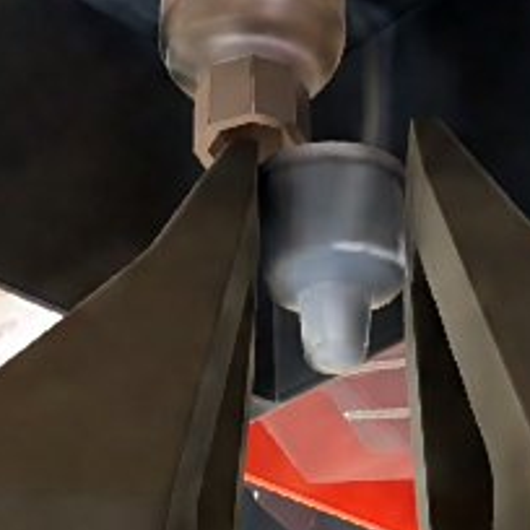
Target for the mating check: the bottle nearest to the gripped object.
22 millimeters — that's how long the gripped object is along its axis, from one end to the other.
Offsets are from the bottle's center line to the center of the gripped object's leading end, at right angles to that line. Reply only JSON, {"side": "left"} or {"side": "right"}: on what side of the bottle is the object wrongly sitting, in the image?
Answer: {"side": "right"}
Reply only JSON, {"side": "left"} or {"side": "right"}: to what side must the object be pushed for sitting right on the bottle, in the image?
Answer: {"side": "left"}
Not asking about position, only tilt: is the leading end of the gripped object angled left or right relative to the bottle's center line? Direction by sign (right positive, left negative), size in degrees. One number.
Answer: +0.6
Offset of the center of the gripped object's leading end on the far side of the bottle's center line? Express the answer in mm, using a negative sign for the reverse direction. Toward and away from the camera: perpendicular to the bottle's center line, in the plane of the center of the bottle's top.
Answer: +1
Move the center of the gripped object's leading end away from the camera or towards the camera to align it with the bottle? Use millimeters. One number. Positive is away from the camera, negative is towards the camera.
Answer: -1
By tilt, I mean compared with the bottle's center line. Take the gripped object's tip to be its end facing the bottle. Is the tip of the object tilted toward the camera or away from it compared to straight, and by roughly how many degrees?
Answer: Toward the camera, 7.0°
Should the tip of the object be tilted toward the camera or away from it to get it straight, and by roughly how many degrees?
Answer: Away from the camera, 7.0°
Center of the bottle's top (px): (253, 150)
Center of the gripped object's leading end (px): (328, 179)
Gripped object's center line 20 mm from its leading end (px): (334, 347)
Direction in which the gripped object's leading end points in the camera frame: [-0.01, -0.86, 0.50]
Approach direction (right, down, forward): [-0.02, -0.80, 0.60]
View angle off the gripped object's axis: 59.9 degrees
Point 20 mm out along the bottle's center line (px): (254, 304)
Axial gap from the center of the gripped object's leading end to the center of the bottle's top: 3 mm
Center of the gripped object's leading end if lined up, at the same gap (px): (253, 173)
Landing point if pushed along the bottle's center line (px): (327, 155)
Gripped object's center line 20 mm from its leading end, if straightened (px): (336, 336)
